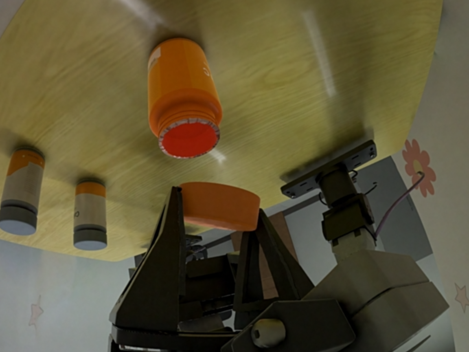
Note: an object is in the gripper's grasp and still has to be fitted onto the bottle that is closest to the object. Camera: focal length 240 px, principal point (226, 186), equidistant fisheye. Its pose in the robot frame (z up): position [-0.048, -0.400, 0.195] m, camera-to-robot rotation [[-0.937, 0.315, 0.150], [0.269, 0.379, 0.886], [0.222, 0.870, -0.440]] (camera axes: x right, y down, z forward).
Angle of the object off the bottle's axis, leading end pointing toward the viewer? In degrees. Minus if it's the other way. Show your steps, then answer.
Leading end at (219, 194)
10 mm back along its center line: (216, 210)
If it were straight, that would be at (222, 209)
The difference has a component of 1.2 px away from the viewer
At about 0.61 px/mm, that's 1.2 / 0.61 = 2.0 mm
Its tail end leans asin(2.0 / 10) = 12° that way, so its leading end points toward the viewer
Answer: 12

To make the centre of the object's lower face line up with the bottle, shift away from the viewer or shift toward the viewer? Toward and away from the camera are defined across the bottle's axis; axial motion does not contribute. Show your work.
Leading end at (219, 194), bottle at (190, 141)
Gap along the axis ≈ 36.3 mm
Pushed straight on, it lands at (208, 147)
Its miss has a component of 9.7 px away from the viewer
Scale that way ≈ 0.92 px/mm
Offset = 9.7 / 0.92 = 10.5 mm
Answer: toward

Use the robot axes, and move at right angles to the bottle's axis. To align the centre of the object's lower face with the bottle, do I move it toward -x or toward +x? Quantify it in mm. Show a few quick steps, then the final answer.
Move to the right ≈ -10.8 mm, along [-0.97, 0.25, 0.00]
Move away from the viewer ≈ -10.5 mm, along [0.25, 0.97, 0.00]
x: -10.8 × -0.97 + -10.5 × 0.25 = 7.9 mm
Answer: 7.9 mm +x

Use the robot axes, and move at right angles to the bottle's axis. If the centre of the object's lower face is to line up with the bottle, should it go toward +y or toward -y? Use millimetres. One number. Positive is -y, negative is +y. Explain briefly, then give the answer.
Move to the right ≈ -10.8 mm, along [-0.97, 0.25, 0.00]
Move away from the viewer ≈ -10.5 mm, along [0.25, 0.97, 0.00]
y: -10.8 × 0.25 + -10.5 × 0.97 = -12.9 mm
Answer: 12.9

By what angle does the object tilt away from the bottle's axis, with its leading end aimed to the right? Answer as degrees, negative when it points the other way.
21

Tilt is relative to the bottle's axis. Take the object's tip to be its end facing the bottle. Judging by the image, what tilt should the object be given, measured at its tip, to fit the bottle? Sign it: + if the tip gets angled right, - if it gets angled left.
-21°

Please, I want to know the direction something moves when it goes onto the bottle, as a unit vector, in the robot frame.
[0.00, 0.00, -1.00]

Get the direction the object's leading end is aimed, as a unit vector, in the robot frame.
[-0.40, -0.09, -0.91]

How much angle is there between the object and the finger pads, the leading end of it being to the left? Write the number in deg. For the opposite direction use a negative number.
1
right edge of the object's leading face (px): (260, 200)
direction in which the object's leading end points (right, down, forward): [0.15, -0.96, 0.26]
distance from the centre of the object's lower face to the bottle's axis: 15.1 mm
